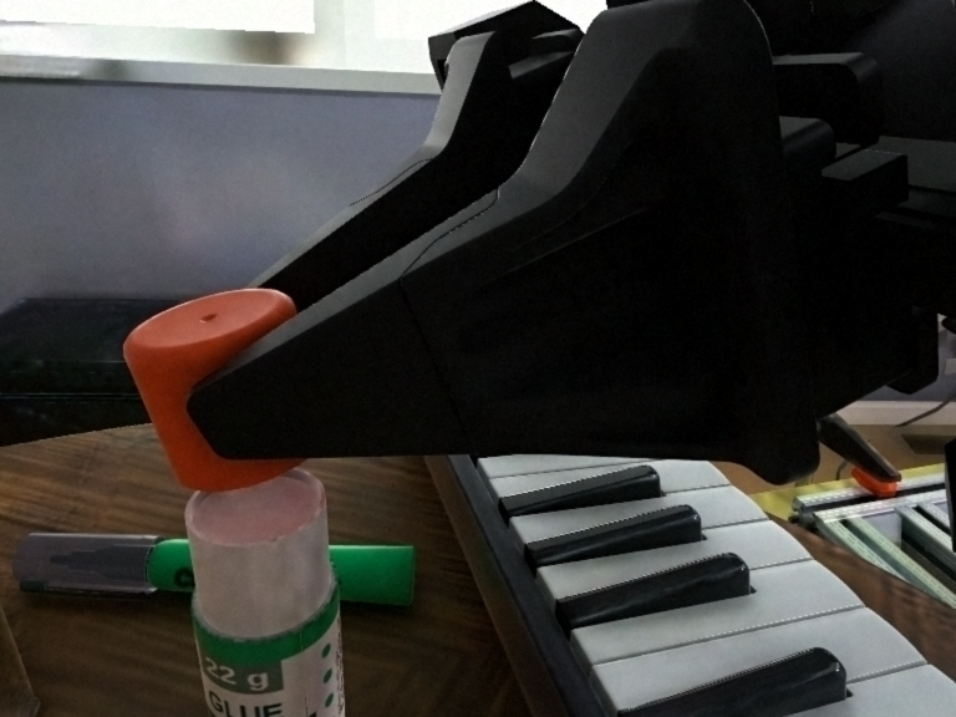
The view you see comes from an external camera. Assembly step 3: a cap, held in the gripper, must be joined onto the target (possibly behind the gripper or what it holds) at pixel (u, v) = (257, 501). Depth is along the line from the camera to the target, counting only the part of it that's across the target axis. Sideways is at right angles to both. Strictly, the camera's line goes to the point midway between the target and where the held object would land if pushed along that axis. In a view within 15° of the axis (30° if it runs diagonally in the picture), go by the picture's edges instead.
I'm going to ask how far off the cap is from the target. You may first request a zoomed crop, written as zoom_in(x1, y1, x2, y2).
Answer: zoom_in(0, 150, 410, 560)
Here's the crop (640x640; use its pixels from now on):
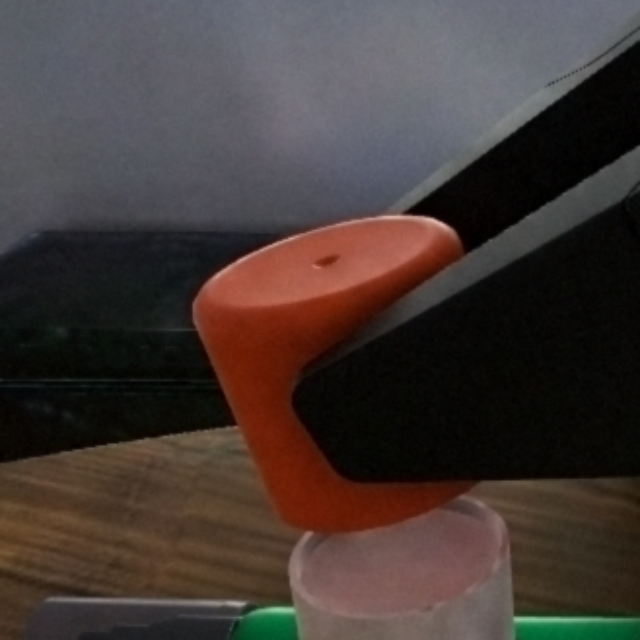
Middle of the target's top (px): (401, 548)
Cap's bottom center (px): (398, 458)
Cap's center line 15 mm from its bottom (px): (353, 335)
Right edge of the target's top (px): (508, 531)
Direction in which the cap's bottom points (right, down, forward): [0.15, 0.89, 0.44]
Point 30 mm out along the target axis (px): (374, 296)
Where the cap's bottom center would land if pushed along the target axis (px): (406, 537)
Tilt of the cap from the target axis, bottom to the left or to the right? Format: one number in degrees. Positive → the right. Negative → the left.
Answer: 12
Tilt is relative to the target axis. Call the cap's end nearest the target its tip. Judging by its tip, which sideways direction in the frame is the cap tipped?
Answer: Right
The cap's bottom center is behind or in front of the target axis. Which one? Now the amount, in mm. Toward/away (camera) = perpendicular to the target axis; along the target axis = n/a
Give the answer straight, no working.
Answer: 1.9 mm behind
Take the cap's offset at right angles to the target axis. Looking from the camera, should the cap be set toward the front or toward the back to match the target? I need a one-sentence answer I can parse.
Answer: It should be set toward the front.
